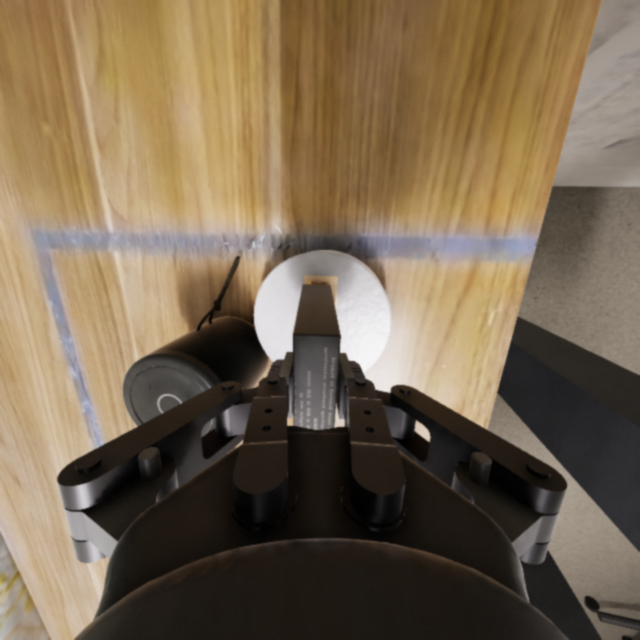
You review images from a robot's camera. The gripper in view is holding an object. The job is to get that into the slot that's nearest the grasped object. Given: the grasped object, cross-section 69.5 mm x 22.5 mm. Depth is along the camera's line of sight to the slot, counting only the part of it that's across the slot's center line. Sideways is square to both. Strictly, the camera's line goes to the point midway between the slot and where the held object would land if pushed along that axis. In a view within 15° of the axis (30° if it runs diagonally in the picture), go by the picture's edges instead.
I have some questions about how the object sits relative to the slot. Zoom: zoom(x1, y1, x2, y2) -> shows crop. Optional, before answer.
zoom(220, 260, 410, 450)
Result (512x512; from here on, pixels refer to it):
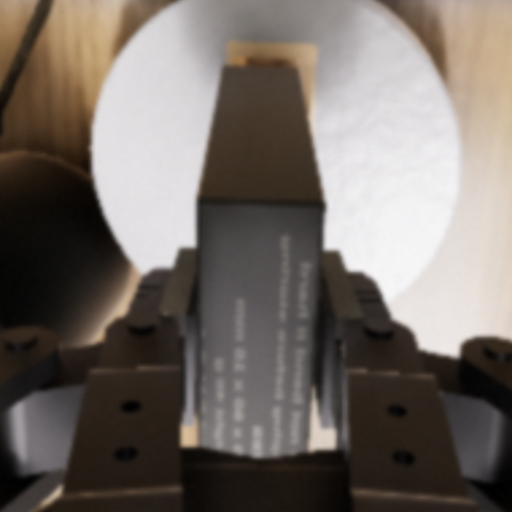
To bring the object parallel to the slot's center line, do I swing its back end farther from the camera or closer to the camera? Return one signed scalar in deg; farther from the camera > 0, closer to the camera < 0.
-1
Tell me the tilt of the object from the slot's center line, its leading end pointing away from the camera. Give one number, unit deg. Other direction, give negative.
-1
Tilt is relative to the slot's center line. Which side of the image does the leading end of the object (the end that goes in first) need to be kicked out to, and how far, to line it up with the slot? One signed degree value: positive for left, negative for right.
-11°
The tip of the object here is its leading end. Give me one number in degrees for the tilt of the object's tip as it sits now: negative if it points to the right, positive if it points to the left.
+11°
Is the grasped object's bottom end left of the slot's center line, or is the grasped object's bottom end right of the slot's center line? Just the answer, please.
left
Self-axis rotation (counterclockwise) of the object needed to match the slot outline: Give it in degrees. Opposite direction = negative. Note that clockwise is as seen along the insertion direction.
1
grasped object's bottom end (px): [257, 174]
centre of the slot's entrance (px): [269, 170]
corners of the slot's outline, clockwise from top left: [232, 57], [311, 60], [304, 275], [232, 269]
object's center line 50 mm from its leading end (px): [256, 255]
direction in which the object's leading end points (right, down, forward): [-0.01, -0.38, 0.93]
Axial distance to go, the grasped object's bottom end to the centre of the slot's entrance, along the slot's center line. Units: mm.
Hard to tell from this far: probably 0 to 16 mm. A closer look would help.
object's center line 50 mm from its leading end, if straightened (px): [223, 237]
